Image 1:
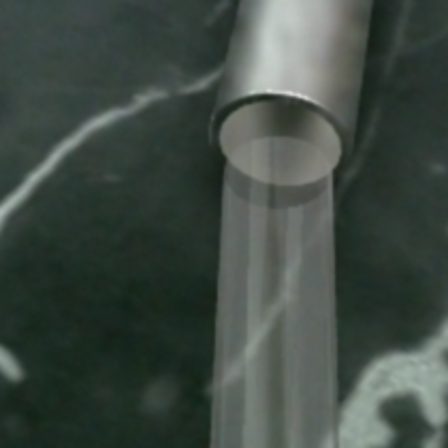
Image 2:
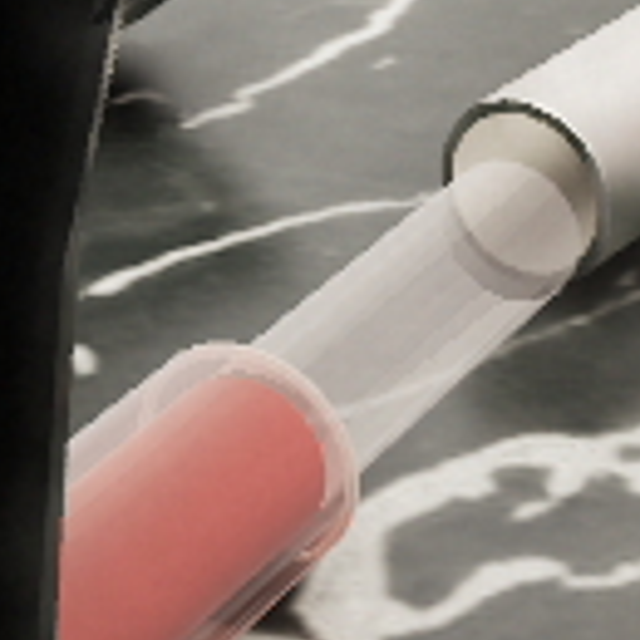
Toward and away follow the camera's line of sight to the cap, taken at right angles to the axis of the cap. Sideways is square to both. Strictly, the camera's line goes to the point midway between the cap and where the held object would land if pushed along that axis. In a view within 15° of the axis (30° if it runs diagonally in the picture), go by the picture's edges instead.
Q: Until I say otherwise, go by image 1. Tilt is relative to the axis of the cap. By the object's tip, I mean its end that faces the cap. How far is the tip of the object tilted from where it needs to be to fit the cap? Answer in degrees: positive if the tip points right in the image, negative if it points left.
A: -7°
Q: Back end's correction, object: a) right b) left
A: b
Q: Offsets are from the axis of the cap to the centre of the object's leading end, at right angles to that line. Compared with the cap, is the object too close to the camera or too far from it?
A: Too far
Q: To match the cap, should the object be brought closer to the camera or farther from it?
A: Closer
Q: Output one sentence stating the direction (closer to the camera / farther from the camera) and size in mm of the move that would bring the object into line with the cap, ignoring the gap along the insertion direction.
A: Move it 2 mm closer to the camera.
